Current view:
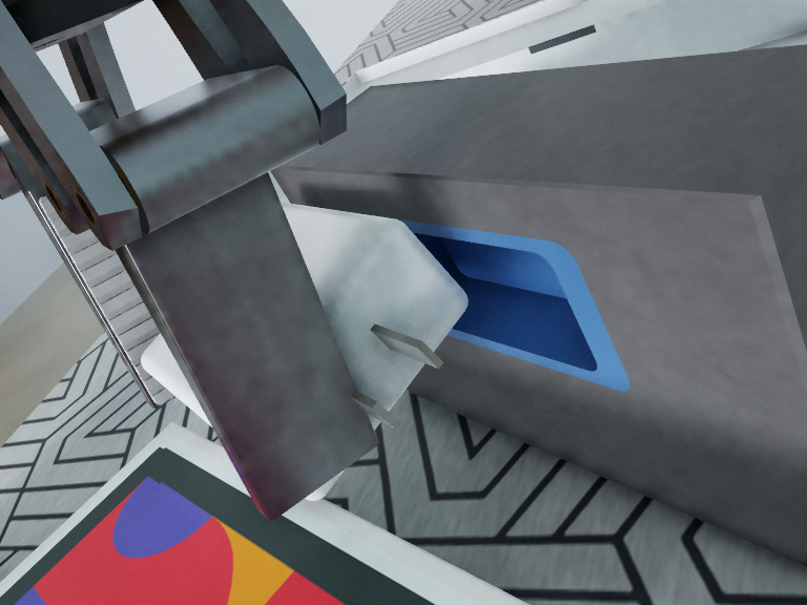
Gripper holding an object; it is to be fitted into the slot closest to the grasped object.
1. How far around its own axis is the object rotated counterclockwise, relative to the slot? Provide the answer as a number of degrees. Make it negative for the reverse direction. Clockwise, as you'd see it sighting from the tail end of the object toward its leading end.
2

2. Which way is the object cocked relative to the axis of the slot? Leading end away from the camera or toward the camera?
Toward

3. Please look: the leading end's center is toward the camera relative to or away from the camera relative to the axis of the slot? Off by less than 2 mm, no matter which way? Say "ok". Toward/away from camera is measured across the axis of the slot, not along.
Away

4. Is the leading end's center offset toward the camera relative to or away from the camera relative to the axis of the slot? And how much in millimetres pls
Away, 9.9 mm

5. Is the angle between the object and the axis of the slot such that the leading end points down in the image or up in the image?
Up

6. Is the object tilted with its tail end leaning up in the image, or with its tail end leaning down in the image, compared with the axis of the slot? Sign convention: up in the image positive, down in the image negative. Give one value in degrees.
-10

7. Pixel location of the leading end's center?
(366, 243)

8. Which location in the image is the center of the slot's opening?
(469, 291)

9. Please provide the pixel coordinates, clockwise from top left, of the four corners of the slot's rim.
(361, 224), (546, 254), (602, 374), (416, 317)

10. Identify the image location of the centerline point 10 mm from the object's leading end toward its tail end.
(338, 278)

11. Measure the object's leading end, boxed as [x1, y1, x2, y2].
[276, 197, 477, 299]

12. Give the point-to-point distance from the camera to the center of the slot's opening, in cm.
17.3 cm

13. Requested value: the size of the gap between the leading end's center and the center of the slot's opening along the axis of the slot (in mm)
6.1 mm

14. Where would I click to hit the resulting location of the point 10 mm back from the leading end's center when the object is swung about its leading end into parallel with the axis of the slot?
(334, 271)

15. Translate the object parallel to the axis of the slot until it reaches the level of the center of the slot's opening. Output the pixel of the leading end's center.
(386, 227)
